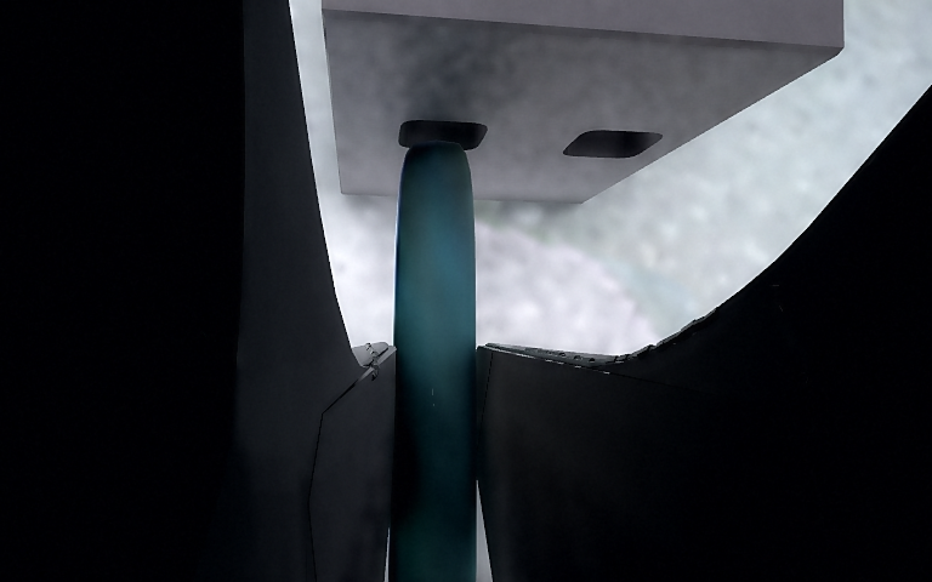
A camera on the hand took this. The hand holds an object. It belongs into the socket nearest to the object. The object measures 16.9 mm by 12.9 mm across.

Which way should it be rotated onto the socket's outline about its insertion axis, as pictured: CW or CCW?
CW
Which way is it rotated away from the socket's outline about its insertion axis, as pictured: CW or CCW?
CCW
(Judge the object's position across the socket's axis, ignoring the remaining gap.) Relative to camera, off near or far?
Far
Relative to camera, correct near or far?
Near
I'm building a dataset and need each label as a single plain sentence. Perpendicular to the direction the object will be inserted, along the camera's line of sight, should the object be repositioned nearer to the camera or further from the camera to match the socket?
It should be repositioned nearer to the camera.
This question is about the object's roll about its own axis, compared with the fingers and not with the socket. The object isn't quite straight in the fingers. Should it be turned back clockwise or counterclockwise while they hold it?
It should be turned back clockwise, 4.1 degrees.
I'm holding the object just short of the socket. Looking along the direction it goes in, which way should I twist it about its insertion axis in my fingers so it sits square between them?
Clockwise
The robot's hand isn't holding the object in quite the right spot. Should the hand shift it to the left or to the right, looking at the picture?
It should shift it to the right.
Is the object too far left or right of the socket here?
left
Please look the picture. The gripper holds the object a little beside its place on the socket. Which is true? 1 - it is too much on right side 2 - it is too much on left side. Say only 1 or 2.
2
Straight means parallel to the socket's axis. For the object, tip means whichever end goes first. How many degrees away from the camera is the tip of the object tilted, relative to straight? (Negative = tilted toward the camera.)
10.0°
